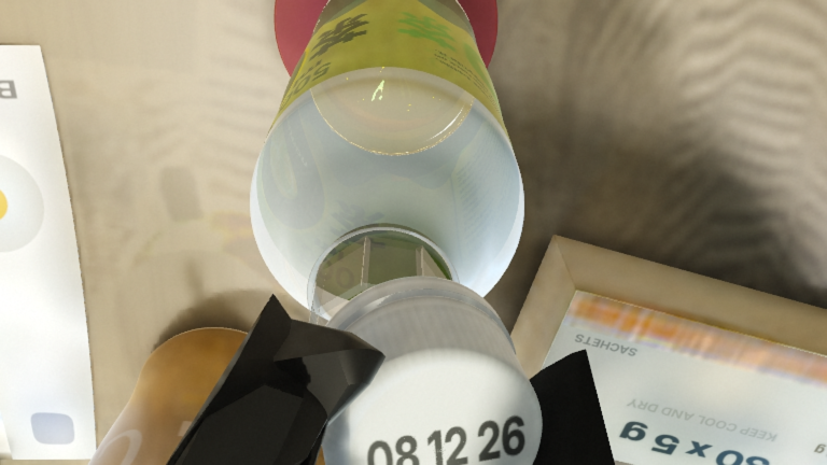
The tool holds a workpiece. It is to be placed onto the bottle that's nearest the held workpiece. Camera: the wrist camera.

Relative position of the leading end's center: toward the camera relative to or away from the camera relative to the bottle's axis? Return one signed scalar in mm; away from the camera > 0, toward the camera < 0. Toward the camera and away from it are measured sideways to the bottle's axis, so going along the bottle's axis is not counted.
-3.1

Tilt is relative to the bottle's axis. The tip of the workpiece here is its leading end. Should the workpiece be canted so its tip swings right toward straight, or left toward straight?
Right

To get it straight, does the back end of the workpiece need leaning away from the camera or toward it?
Away from the camera

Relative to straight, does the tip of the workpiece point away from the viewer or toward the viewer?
away

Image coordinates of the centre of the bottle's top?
(379, 350)

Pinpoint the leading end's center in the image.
(409, 365)

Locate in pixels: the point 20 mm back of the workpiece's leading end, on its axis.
(437, 445)

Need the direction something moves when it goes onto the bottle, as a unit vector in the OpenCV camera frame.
[-0.01, -0.44, 0.90]

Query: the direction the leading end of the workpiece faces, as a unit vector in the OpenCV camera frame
[-0.19, -0.39, 0.90]

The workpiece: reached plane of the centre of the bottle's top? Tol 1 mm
No

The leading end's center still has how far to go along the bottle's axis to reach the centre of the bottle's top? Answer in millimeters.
8.5 mm

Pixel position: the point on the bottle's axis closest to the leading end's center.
(378, 380)

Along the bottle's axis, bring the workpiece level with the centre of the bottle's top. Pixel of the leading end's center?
(409, 335)
